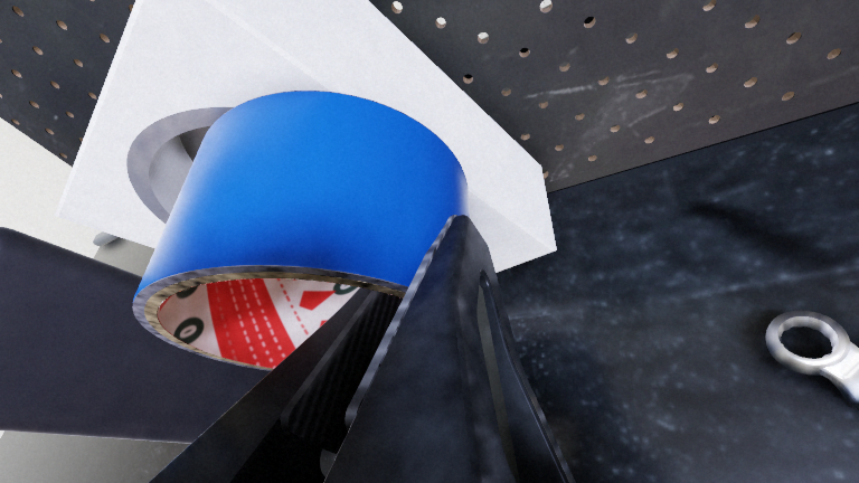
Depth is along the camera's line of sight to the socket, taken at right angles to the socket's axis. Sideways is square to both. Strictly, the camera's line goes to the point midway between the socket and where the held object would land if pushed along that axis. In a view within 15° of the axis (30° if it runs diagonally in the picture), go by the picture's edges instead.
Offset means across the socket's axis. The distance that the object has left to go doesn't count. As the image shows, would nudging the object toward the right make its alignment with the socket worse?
Yes
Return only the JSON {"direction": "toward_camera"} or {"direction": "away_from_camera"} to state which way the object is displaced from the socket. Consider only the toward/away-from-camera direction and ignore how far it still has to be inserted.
{"direction": "toward_camera"}
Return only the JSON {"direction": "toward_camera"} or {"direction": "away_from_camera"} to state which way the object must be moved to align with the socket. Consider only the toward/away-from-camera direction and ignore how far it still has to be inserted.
{"direction": "away_from_camera"}
